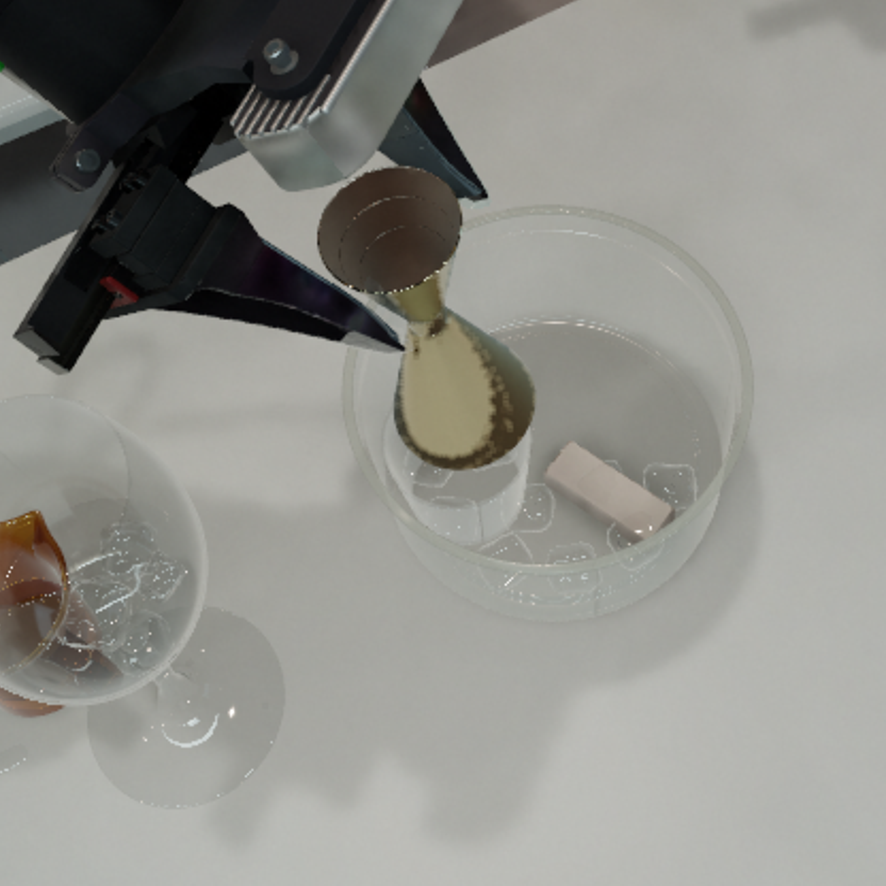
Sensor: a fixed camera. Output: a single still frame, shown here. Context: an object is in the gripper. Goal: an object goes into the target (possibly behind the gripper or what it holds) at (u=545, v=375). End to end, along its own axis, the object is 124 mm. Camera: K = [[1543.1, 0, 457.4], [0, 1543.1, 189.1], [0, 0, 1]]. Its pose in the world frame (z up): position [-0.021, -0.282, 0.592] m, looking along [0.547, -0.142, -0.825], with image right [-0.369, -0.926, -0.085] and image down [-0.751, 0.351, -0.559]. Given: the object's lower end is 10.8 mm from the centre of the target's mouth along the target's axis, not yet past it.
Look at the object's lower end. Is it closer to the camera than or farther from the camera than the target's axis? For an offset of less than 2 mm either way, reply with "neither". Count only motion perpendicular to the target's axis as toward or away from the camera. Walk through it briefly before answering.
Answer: Leading end at [464, 402], target at [545, 375]
Gap along the axis ≈ 10.8 mm
Pushed straight in, it lands at [466, 415]
Its miss has a component of 29.4 px closer to the camera
Scale that way ≈ 2.44 px/mm
Offset = 29.4 / 2.44 = 12.0 mm
Answer: closer
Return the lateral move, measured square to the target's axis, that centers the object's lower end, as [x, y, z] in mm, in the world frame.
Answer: [3.2, -32.9, 0.0]
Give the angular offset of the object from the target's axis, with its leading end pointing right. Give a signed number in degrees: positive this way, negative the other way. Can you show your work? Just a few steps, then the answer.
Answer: Leading end at [464, 402]
50 mm back along its center line: [437, 340]
If it were straight, that would be at [452, 335]
The difference has a component of 14.8 px left
At about 2.98 px/mm, that's 14.8 / 2.98 = 5.0 mm
Its upper end leans asin(5.0 / 50) = 6° that way, so its leading end points right
Answer: 6
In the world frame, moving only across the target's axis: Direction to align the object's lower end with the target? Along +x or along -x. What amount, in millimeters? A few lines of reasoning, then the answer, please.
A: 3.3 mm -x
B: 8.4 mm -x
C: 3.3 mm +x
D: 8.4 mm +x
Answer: Move right ≈ 30.7 mm, along [-0.27, -0.96, 0.00]
Move farther from the camera ≈ 12.1 mm, along [0.96, -0.27, 0.00]
x: 30.7 × -0.27 + 12.1 × 0.96 = 3.3 mm
Answer: C
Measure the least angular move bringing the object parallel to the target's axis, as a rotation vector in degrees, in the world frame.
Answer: [6, -1, 0]
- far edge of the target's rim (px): [521, 214]
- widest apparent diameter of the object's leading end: 145 px
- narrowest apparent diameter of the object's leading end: 130 px
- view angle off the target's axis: 27°
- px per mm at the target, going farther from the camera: 2.4
